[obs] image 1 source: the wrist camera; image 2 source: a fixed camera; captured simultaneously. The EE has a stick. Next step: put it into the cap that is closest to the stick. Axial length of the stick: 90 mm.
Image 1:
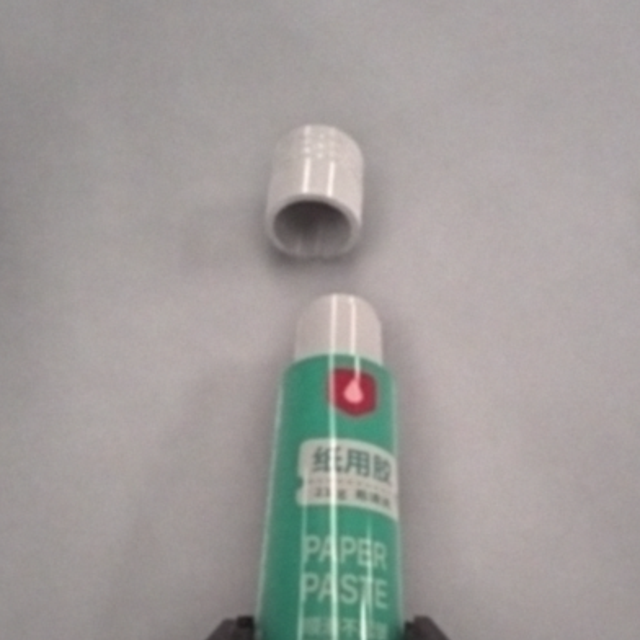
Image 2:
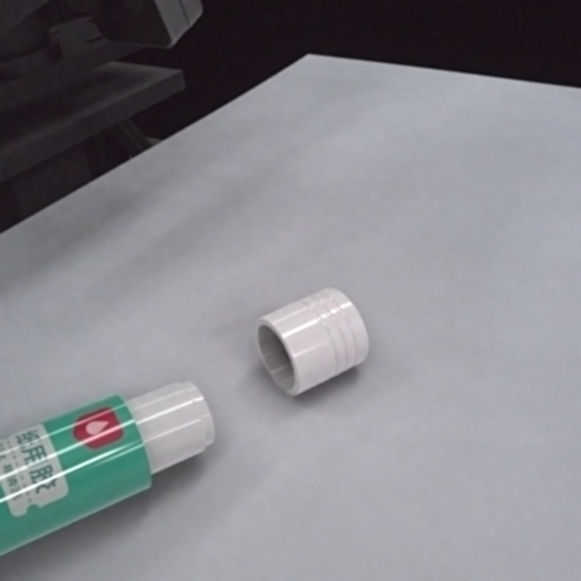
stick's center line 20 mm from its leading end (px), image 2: (128, 441)
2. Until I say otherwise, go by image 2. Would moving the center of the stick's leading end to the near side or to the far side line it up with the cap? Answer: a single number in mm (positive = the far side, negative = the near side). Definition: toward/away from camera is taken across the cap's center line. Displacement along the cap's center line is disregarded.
+7.5
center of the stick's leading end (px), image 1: (339, 319)
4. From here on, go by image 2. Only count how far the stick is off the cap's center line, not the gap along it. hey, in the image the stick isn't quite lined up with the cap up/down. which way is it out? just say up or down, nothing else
down
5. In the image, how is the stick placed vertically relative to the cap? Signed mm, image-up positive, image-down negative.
-4.6 mm
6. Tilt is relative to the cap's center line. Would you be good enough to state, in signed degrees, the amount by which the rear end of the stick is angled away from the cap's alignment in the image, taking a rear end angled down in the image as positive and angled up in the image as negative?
-3°
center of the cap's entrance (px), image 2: (275, 357)
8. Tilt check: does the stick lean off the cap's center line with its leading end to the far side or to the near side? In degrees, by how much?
5° to the far side
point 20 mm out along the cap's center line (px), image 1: (306, 291)
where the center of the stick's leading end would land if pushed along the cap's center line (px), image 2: (290, 367)
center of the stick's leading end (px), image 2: (199, 412)
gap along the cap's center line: 29.1 mm
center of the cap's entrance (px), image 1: (312, 230)
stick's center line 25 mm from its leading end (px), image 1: (336, 410)
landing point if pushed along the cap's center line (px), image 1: (345, 225)
